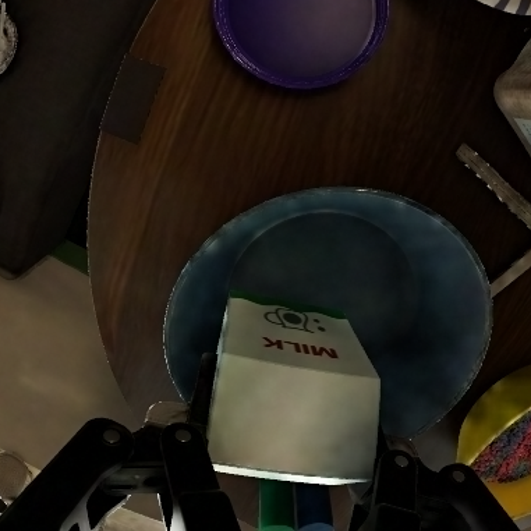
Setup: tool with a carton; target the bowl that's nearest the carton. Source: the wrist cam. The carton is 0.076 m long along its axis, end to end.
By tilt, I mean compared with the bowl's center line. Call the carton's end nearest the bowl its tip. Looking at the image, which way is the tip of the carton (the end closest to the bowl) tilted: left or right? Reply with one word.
left
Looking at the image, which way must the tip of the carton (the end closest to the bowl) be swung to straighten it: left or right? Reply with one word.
right
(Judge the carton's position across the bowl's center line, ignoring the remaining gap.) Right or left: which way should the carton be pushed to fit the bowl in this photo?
It should be pushed to the right.
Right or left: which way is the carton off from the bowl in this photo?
It's off to the left.
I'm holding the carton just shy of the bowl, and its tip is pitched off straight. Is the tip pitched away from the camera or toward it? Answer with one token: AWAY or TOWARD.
AWAY
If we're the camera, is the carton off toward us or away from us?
toward us
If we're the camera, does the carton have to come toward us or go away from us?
away from us
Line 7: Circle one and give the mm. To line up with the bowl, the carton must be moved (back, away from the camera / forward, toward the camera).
Back, away from the camera, 21.8 mm
